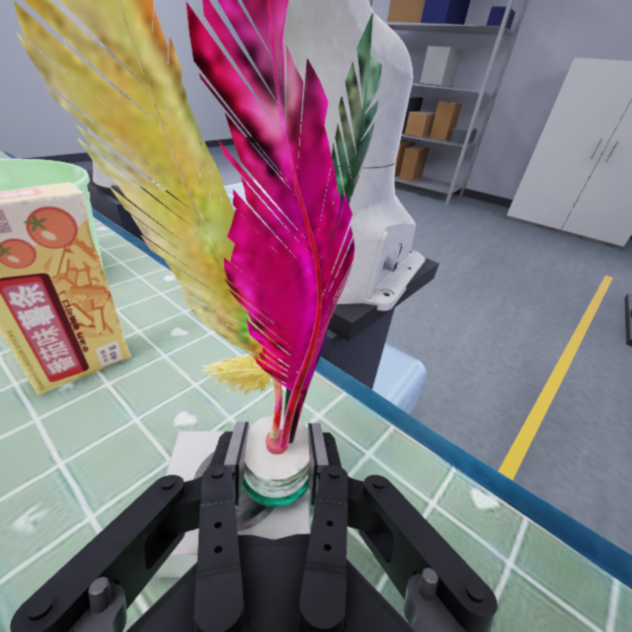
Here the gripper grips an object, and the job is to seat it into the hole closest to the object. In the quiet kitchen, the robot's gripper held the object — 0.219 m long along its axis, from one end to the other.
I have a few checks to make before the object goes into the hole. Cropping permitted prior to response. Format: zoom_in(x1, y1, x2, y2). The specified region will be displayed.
zoom_in(140, 220, 500, 580)
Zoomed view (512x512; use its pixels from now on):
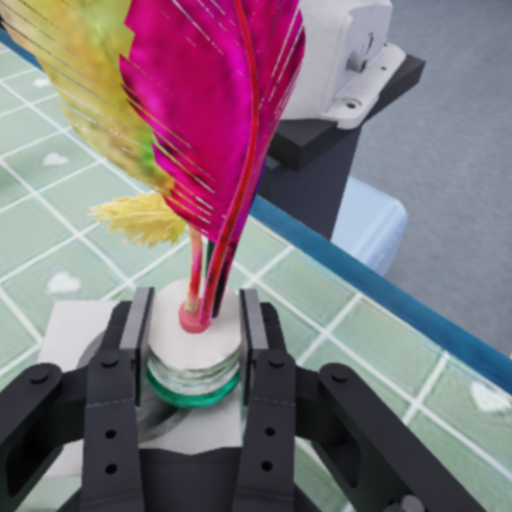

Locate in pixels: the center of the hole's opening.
(140, 372)

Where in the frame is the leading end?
(195, 354)

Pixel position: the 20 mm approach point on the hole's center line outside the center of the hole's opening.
(137, 345)

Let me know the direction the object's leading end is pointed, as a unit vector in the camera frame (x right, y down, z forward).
[-0.07, 0.80, 0.60]

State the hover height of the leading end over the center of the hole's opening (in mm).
7.6 mm

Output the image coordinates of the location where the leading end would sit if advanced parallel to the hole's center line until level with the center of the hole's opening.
(195, 364)

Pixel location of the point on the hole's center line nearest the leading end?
(139, 363)

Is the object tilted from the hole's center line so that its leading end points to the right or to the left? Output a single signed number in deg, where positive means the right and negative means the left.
1

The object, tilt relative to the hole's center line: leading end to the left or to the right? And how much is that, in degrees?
right, 1 degree

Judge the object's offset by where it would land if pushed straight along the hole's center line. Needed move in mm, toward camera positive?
0.9 mm

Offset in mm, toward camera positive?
-0.9 mm

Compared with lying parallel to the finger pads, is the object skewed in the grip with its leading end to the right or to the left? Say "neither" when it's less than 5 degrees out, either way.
neither

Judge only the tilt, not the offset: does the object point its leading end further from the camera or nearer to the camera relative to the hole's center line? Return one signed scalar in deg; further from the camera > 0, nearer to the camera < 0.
1

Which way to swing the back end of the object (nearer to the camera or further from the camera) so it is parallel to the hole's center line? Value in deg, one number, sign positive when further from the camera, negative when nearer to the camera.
1
